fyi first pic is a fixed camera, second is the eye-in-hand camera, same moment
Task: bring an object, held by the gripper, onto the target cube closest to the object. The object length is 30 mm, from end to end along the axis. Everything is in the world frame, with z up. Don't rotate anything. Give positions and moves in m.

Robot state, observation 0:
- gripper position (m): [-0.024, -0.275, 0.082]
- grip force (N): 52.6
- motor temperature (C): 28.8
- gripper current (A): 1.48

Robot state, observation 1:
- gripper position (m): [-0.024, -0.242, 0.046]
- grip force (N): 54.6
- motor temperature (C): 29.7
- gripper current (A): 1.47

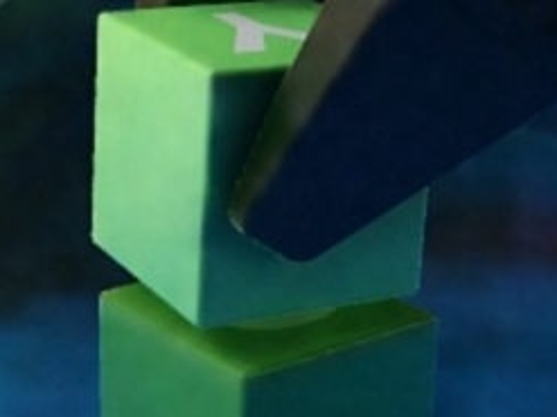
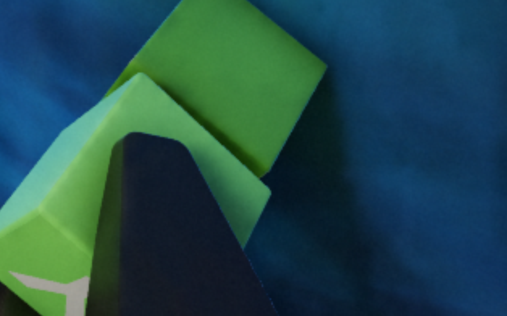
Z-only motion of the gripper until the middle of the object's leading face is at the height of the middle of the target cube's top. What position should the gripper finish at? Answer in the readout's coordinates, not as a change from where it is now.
[-0.024, -0.242, 0.043]
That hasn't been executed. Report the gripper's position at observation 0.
[-0.024, -0.275, 0.082]
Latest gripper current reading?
1.47 A
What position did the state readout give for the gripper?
[-0.024, -0.242, 0.046]
